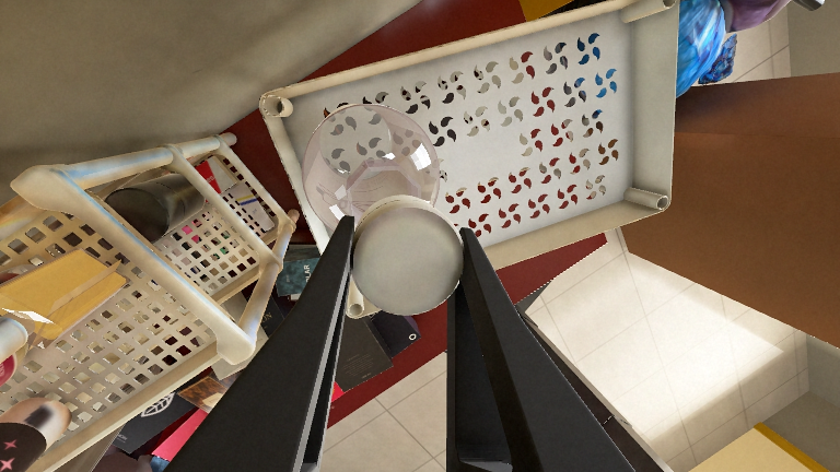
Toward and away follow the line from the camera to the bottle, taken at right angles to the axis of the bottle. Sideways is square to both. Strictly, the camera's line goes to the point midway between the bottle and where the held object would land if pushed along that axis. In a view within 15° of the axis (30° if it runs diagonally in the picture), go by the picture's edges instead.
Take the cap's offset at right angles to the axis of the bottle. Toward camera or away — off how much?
12.7 mm away from the camera.

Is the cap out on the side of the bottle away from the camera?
Yes

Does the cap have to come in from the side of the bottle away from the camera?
Yes

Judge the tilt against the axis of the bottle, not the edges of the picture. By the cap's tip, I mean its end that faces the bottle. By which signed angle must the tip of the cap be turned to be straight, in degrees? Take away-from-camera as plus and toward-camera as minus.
-11°

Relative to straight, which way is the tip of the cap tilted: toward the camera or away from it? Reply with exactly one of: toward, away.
away
